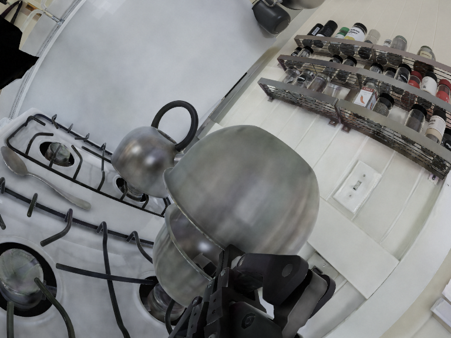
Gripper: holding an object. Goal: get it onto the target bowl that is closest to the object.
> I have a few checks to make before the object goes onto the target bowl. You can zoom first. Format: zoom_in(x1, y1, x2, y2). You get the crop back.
zoom_in(40, 68, 310, 338)
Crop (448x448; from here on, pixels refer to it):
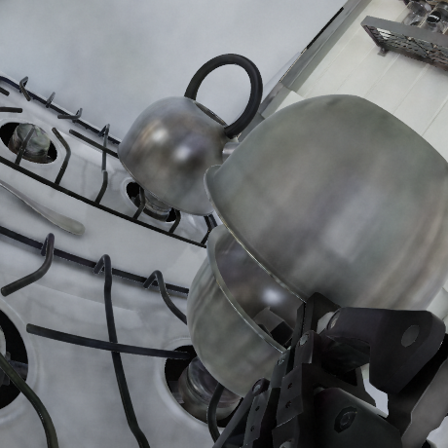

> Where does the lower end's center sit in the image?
(315, 247)

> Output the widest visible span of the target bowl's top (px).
217

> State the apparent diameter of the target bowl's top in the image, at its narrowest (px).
88

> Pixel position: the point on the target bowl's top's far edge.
(320, 268)

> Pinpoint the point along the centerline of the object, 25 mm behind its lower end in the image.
(334, 224)

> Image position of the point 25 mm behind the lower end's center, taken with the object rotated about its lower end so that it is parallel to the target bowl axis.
(334, 224)

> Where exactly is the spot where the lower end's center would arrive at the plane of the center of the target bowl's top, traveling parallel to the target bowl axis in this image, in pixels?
(289, 277)

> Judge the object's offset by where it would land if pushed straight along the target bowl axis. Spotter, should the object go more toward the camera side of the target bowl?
Yes

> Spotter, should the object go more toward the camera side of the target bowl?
Yes

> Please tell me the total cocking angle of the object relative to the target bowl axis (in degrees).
0
